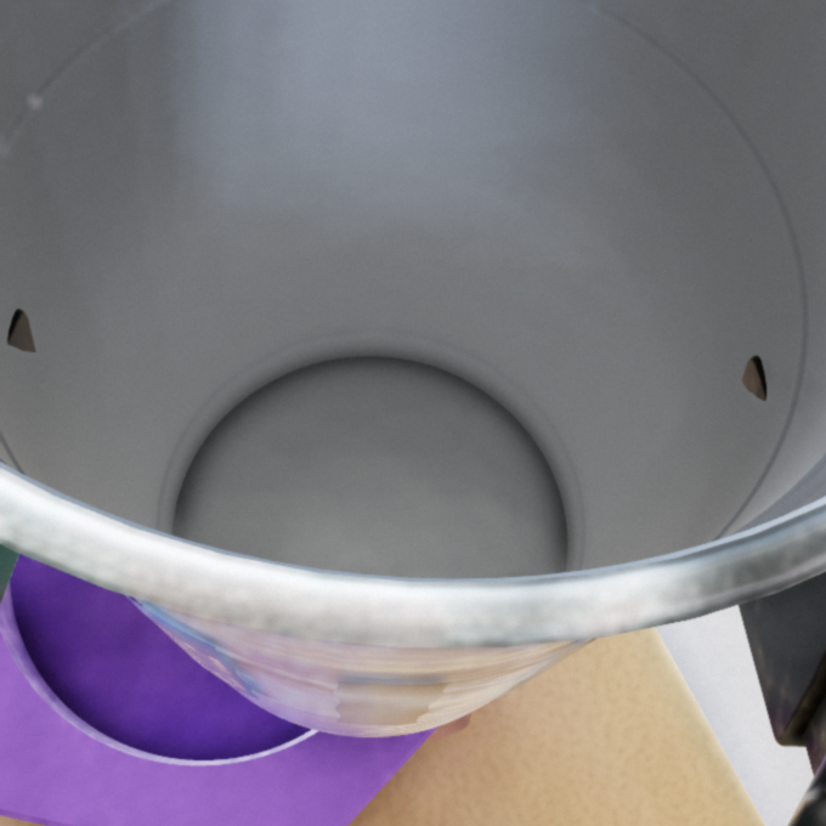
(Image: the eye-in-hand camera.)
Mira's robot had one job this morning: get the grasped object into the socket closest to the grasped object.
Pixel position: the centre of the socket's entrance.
[212, 547]

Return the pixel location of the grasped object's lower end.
[373, 533]

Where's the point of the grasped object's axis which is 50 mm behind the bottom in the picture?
[385, 400]

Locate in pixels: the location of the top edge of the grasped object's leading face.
[376, 357]

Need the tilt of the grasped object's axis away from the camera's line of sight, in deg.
19°

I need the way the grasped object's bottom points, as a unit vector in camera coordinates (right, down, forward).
[-0.11, 0.39, 0.91]

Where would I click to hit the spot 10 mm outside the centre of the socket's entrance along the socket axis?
[210, 538]

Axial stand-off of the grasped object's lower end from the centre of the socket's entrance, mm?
Unclear when looking along the axis: roughly 7 to 27 mm. A side view would settle it.

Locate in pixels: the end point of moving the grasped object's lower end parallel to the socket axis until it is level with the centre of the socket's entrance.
[367, 542]

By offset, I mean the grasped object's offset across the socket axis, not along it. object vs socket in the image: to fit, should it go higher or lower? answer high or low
low

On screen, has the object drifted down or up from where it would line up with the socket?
Up

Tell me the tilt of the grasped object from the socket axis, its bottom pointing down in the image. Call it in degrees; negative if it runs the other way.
+11
